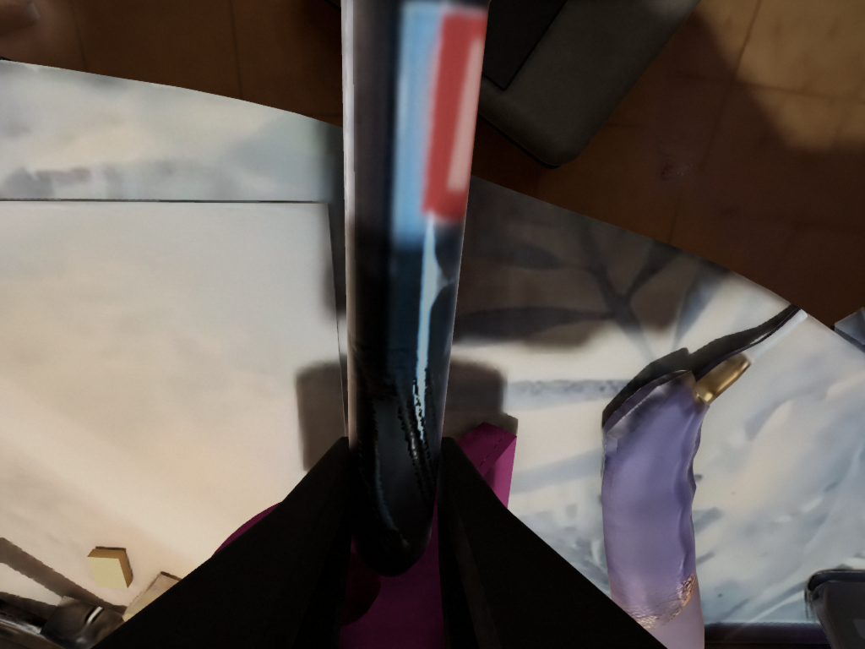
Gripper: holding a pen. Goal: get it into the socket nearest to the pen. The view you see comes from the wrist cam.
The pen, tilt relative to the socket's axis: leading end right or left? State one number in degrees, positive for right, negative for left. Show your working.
Leading end at [389, 549]
50 mm back along its center line: [393, 361]
If it were straight, that would be at [390, 356]
The difference has a component of 3.0 px right
At about 5.4 px/mm, that's 3.0 / 5.4 = 0.6 mm
Its rear end leans asin(0.6 / 50) = 1° that way, so its leading end points left
Answer: -1

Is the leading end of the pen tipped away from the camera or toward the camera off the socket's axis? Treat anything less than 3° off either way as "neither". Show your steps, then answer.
If it were straight, the pen would be seen about 41° from end-on
It's seen about 39° from end-on
Its rear end leans 41 - 39 = 2° toward the camera, so its leading end points away from the camera
Answer: neither
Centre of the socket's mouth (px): [339, 586]
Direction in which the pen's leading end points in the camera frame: [-0.05, 0.89, 0.46]
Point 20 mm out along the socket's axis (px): [335, 523]

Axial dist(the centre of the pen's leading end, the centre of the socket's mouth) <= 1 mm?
No
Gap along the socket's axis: 12.0 mm
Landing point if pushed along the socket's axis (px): [389, 585]
